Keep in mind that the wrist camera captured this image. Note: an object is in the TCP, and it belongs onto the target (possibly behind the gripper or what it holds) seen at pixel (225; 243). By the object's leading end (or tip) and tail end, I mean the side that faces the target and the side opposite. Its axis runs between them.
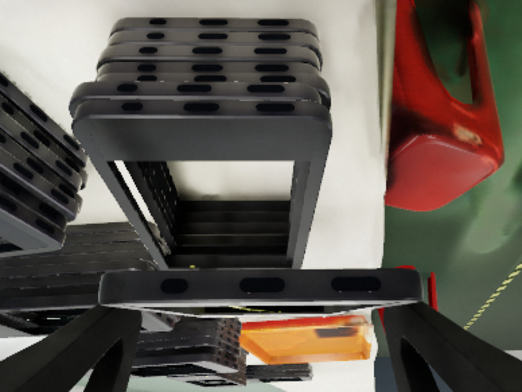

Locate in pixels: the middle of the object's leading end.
(264, 292)

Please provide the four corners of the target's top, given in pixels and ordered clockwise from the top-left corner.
(57, 115), (339, 116), (295, 296), (176, 297)

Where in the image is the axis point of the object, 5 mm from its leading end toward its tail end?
(264, 304)

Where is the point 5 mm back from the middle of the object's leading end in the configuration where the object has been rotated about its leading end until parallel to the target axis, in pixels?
(264, 304)

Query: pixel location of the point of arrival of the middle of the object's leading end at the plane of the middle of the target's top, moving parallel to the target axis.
(263, 243)

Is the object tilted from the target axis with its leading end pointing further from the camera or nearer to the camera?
nearer

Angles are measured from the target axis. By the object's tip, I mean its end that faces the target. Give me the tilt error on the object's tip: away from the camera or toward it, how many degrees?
Toward the camera, 13°

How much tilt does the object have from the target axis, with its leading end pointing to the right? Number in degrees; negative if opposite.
-1
